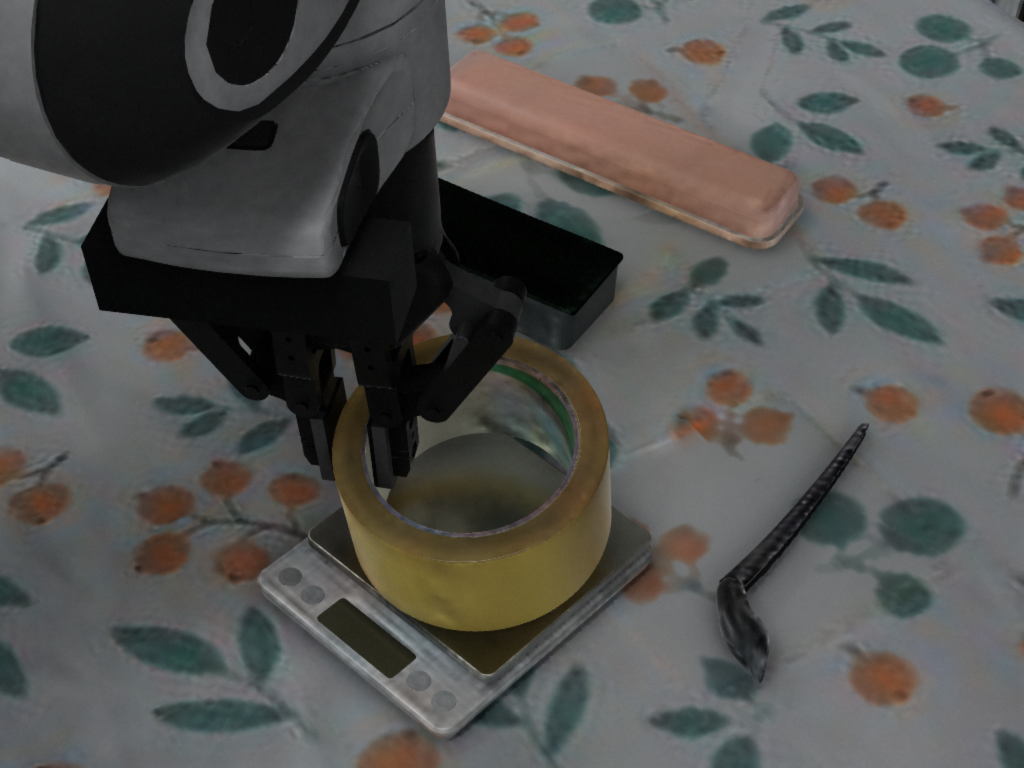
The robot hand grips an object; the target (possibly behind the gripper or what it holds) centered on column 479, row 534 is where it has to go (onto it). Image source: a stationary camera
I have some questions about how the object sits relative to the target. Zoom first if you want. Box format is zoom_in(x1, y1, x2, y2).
zoom_in(210, 188, 790, 768)
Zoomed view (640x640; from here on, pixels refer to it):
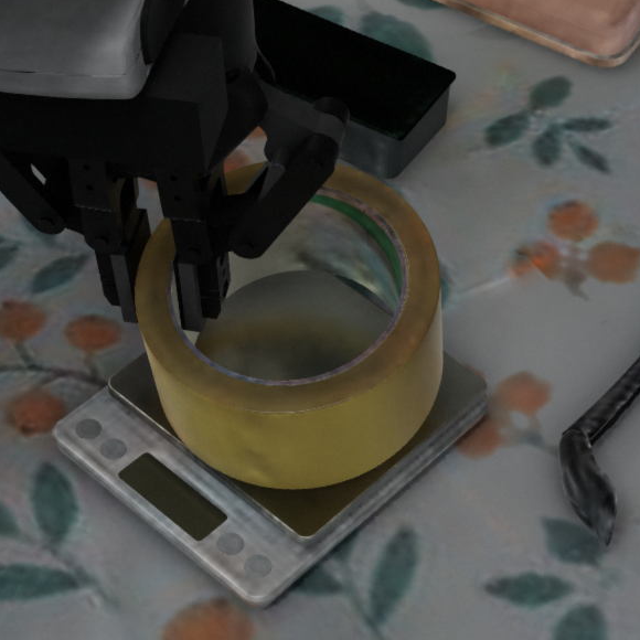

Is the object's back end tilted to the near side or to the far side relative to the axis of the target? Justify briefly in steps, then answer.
Bottom at (299, 360)
50 mm back along its center line: (287, 283)
If it were straight, that would be at (303, 262)
The difference has a component of 19.5 px to the near side
At about 2.15 px/mm, that's 19.5 / 2.15 = 9.1 mm
Its back end leans asin(9.1 / 50) = 10° that way, so its bottom points to the far side
=> Near side

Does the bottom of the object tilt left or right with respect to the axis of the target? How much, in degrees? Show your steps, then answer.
Bottom at (299, 360)
50 mm back along its center line: (287, 283)
If it were straight, that would be at (303, 262)
The difference has a component of 14.9 px left
At about 2.99 px/mm, that's 14.9 / 2.99 = 5.0 mm
Its back end leans asin(5.0 / 50) = 6° that way, so its bottom points right
=> Right, 6°
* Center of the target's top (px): (297, 382)
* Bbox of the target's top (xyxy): [100, 243, 493, 544]
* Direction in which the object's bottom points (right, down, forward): [0.06, 0.58, 0.81]
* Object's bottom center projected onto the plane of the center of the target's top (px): (298, 381)
